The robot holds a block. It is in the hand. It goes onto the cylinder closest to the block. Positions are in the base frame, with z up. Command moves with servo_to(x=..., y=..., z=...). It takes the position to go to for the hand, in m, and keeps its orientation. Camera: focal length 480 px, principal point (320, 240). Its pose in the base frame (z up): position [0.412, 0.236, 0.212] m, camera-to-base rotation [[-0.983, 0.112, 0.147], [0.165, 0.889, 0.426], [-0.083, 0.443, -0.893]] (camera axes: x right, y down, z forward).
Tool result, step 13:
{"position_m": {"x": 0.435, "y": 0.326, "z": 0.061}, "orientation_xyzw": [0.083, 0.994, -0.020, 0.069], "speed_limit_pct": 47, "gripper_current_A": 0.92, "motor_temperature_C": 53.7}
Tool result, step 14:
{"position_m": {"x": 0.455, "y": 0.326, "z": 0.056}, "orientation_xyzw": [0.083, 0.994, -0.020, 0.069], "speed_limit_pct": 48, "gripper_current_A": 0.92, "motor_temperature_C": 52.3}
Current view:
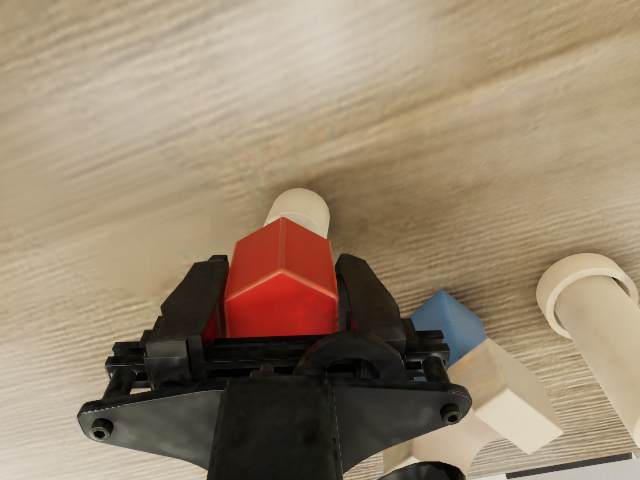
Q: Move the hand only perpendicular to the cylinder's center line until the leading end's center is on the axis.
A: servo_to(x=0.453, y=0.323, z=0.056)

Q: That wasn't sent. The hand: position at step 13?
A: {"x": 0.435, "y": 0.326, "z": 0.061}
